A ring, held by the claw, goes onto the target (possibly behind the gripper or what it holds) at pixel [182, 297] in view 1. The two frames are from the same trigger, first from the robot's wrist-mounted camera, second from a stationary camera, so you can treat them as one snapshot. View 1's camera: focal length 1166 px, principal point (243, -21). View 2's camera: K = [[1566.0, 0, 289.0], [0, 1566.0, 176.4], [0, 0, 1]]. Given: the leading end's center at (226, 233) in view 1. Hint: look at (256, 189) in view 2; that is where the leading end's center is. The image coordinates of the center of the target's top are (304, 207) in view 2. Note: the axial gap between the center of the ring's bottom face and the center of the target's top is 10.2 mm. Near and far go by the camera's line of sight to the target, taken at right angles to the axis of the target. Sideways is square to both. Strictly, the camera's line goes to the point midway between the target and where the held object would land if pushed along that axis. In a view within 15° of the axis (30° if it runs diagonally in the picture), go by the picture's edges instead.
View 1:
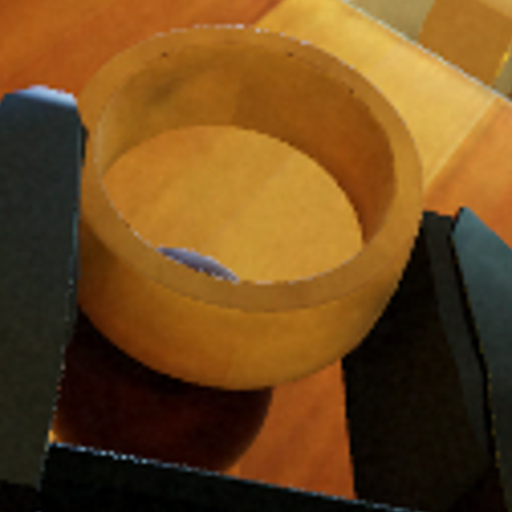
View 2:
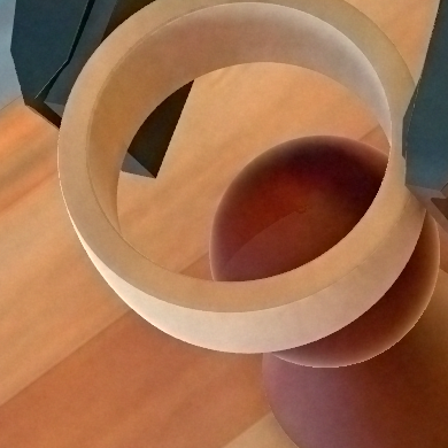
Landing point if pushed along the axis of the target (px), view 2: (271, 219)
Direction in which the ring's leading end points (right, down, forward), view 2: [0.11, 0.39, 0.92]
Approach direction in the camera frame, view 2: [0.17, 0.37, 0.91]
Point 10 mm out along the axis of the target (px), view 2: (290, 177)
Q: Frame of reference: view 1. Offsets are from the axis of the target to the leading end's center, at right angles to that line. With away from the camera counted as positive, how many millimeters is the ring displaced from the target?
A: 3.3 mm
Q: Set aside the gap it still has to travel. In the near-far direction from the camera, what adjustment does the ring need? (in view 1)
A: Move it nearer the camera.
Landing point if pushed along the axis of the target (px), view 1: (209, 283)
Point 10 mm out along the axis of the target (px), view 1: (198, 248)
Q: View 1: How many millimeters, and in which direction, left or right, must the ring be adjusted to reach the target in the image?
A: 2.7 mm, left
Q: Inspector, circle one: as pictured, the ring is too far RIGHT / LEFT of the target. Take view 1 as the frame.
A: Right
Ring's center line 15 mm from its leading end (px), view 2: (238, 137)
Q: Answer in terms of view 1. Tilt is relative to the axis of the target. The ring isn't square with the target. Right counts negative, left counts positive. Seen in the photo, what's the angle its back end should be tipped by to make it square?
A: -3°
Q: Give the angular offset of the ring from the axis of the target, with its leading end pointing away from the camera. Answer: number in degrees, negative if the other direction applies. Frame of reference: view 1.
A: 3
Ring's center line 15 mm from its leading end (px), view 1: (247, 153)
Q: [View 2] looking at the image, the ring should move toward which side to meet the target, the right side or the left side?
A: the right side
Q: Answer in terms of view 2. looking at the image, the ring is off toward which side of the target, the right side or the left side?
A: the left side
